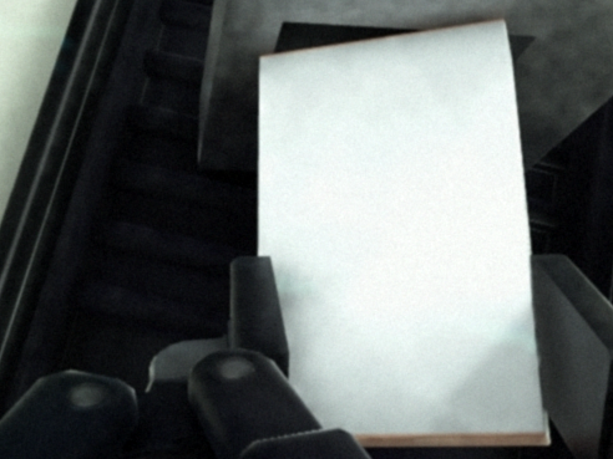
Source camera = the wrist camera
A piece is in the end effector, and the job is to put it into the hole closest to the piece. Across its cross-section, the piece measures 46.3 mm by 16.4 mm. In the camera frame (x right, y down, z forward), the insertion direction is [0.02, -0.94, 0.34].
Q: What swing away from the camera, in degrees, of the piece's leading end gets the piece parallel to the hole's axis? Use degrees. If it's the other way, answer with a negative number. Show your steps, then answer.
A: Leading end at [384, 56]
50 mm back along its center line: [396, 309]
If it were straight, that would be at [395, 310]
The difference has a component of 1.0 px toward the camera
At about 1.14 px/mm, that's 1.0 / 1.14 = 0.9 mm
Its rear end leans asin(0.9 / 50) = 1° that way, so its leading end points away from the camera
Answer: -1
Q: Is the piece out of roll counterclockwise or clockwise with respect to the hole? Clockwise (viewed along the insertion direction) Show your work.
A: Across its leading end, its midline runs from [271, 73] to [508, 38]
Matched to the hole, that would run from [266, 49] to [500, 63]
So it's rolled about 25° counterclockwise
Answer: Counterclockwise
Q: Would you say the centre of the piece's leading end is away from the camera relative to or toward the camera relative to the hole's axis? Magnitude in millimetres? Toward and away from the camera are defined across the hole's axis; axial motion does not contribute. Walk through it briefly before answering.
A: Leading end at [384, 56], hole at [398, 51]
Gap along the axis ≈ 0.9 mm
Pushed straight in, it lands at [384, 52]
Its miss has a component of 0.4 px away from the camera
Scale that way ≈ 2.31 px/mm
Offset = 0.4 / 2.31 = 0.2 mm
Answer: Away, 0.2 mm
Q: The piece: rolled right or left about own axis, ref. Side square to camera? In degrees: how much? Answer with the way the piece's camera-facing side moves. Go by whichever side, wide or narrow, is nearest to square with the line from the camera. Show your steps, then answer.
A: Across its leading end, its midline runs from [271, 73] to [508, 38]
Square to the camera, that would run from [266, 64] to [508, 48]
So it's rolled about 10° left
Answer: Left, 10°
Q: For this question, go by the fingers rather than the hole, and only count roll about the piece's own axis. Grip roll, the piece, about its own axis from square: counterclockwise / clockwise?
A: Counterclockwise
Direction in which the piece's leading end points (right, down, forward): [0.02, -0.93, 0.36]
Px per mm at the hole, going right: 5.2
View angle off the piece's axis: 63°
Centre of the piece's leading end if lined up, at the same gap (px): [398, 55]
